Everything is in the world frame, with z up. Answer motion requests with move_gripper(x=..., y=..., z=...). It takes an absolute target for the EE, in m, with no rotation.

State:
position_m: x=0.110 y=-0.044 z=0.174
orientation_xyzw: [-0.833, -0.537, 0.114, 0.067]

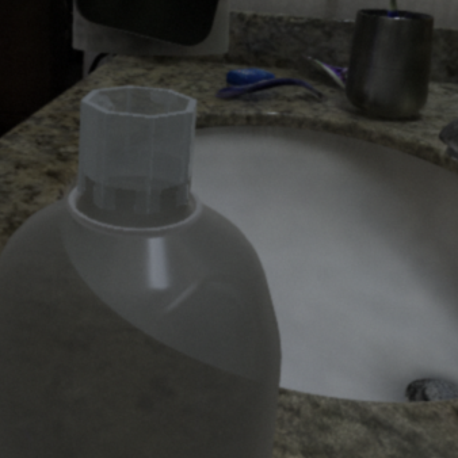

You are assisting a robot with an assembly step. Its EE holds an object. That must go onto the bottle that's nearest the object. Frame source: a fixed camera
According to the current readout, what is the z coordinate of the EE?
0.174
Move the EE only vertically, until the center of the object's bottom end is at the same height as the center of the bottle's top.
move_gripper(x=0.110, y=-0.044, z=0.163)
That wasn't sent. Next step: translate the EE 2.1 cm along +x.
move_gripper(x=0.131, y=-0.044, z=0.174)
